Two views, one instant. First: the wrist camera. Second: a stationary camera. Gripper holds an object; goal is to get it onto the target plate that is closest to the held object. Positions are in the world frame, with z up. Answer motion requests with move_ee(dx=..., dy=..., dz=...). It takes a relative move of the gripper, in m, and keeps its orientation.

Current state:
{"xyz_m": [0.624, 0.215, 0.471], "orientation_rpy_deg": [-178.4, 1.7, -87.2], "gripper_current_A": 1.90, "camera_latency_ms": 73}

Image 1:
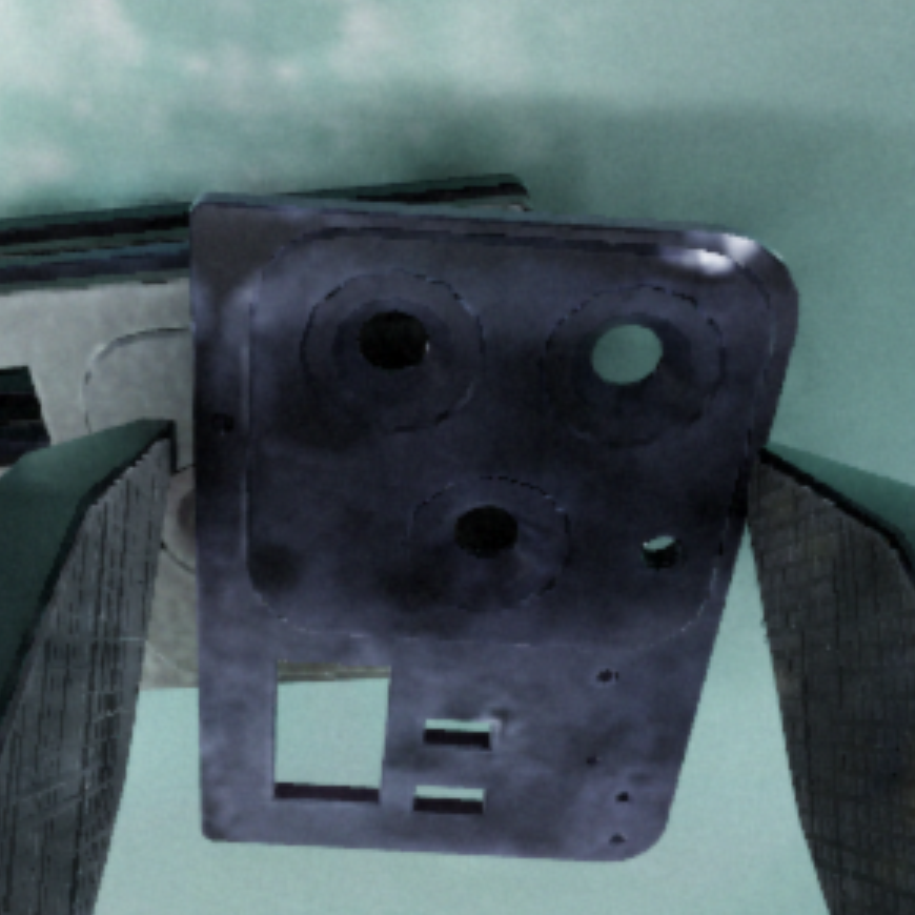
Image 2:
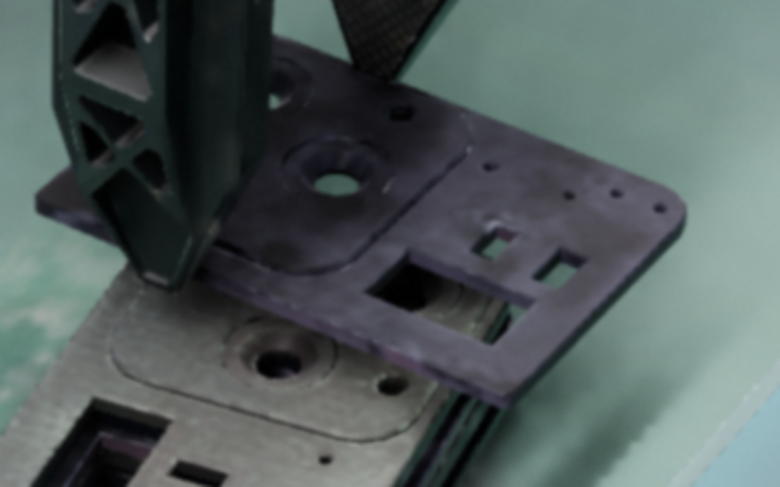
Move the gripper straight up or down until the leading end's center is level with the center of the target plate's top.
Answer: move_ee(dx=0.000, dy=0.000, dz=-0.007)
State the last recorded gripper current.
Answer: 1.90 A
